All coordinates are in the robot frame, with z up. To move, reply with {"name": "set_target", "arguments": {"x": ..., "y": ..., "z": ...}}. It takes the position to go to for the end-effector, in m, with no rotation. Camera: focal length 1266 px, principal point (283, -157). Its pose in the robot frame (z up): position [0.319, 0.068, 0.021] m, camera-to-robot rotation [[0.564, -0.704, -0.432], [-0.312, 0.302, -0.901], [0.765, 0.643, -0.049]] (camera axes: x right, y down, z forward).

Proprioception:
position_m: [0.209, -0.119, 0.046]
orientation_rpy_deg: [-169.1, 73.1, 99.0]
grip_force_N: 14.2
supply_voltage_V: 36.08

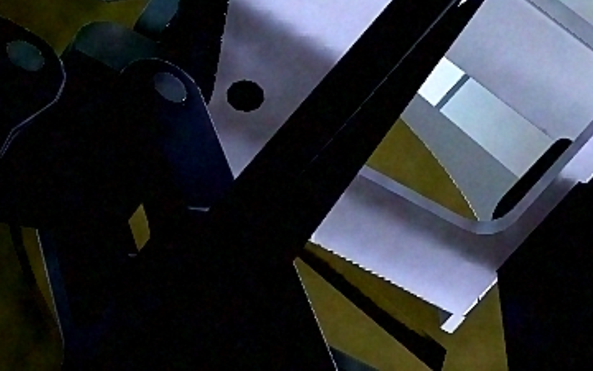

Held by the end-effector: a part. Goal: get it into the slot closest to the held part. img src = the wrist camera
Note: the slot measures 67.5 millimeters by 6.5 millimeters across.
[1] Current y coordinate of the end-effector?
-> -0.119 m

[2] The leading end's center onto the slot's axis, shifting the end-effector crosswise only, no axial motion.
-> {"name": "set_target", "arguments": {"x": 0.209, "y": -0.124, "z": 0.047}}
